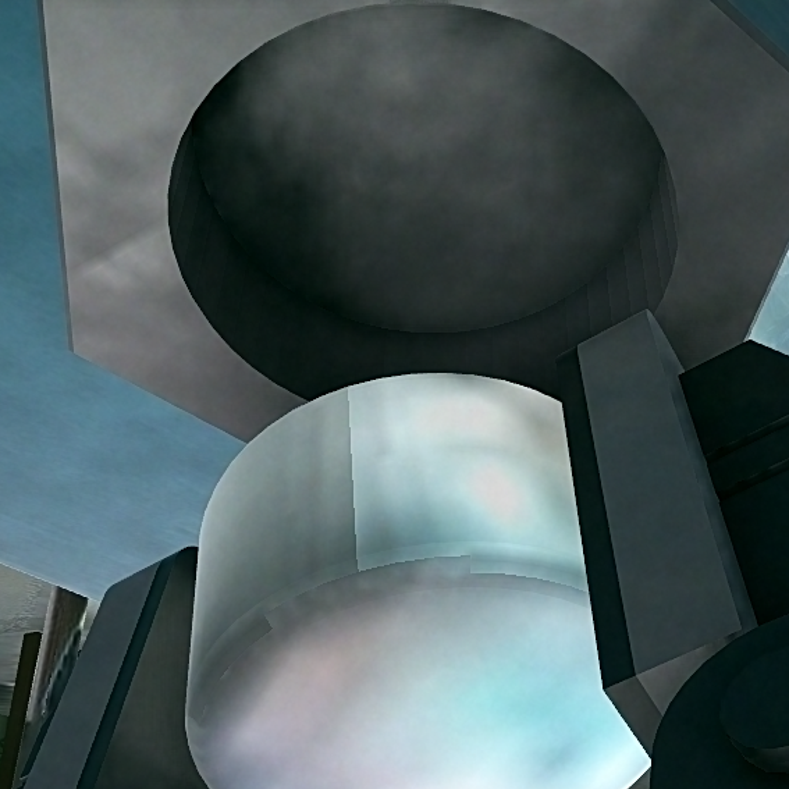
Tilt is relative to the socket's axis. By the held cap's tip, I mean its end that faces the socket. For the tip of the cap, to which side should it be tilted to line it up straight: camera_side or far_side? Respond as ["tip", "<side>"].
["tip", "camera_side"]
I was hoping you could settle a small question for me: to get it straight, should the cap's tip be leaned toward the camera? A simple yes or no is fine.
Yes
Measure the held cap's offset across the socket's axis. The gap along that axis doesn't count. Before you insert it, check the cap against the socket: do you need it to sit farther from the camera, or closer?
Closer
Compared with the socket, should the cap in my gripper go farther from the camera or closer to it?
It should go closer to the camera.
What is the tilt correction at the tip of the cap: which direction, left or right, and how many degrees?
Right, 7°
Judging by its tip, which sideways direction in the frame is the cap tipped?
Left
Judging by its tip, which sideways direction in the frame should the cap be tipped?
Right
